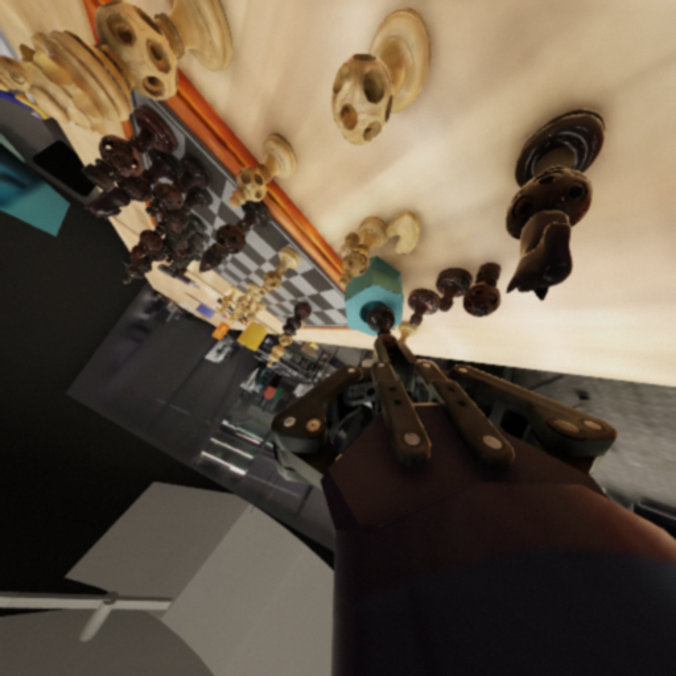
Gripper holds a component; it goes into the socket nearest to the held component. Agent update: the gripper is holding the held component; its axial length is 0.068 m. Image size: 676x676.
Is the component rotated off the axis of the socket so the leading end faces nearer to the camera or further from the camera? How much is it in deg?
1° further
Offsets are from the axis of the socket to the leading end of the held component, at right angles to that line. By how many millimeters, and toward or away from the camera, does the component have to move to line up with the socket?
4.3 mm toward the camera.
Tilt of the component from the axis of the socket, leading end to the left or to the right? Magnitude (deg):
1° left
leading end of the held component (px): (380, 317)
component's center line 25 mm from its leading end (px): (383, 332)
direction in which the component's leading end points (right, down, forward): [0.04, -0.65, 0.76]
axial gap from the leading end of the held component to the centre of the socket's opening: 2.4 mm
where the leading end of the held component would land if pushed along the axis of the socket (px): (380, 315)
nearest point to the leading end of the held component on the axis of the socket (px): (374, 314)
